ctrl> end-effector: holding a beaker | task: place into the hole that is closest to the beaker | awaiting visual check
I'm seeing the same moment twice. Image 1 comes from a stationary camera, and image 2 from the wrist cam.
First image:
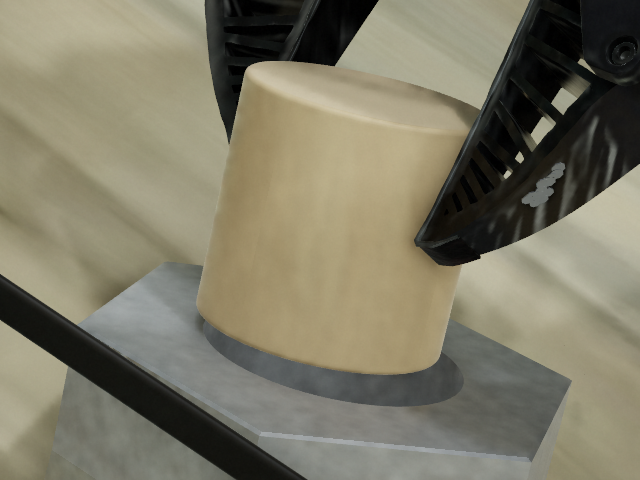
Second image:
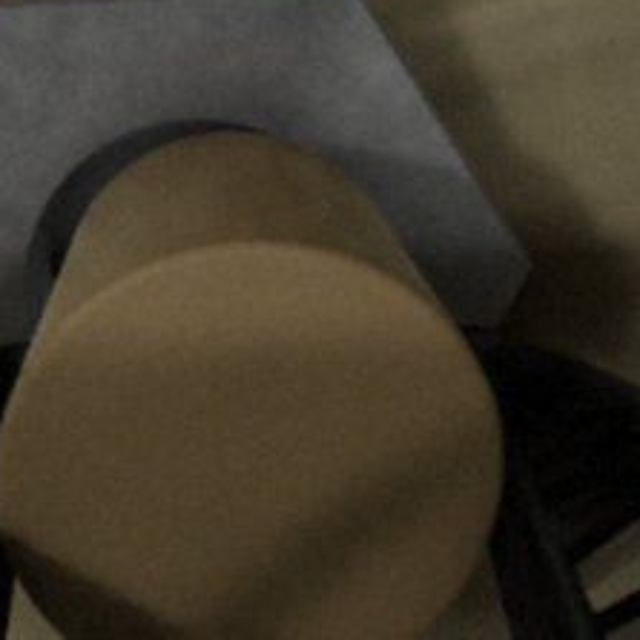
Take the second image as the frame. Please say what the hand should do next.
Shift the beaker 0.6 cm left. Then guide it straight in.
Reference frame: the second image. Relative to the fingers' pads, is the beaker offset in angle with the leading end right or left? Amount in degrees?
Left, 1 degree
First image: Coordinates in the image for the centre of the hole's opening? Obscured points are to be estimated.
(333, 351)
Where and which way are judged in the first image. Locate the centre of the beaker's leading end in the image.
(317, 329)
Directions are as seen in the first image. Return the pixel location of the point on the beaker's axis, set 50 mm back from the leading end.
(364, 123)
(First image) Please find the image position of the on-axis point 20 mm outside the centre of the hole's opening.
(352, 271)
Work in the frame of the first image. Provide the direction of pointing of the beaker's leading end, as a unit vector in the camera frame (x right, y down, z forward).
[-0.21, 0.95, 0.24]
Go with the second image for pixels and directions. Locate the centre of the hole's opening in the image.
(197, 289)
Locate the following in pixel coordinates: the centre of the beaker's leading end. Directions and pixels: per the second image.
(231, 291)
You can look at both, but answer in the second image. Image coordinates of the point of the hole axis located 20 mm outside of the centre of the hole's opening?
(195, 335)
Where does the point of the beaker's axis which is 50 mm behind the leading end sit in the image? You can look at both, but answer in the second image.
(250, 454)
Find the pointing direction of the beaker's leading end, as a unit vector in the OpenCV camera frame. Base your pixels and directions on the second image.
[-0.07, -0.20, 0.98]
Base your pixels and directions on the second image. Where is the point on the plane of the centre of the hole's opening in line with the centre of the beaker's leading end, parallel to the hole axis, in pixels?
(231, 285)
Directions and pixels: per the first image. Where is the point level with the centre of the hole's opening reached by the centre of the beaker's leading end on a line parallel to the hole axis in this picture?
(314, 342)
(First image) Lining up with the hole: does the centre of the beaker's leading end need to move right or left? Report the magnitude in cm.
Right, 0.5 cm
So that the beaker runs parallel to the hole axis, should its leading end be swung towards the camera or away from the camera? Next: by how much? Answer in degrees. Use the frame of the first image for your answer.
Away, 2 degrees
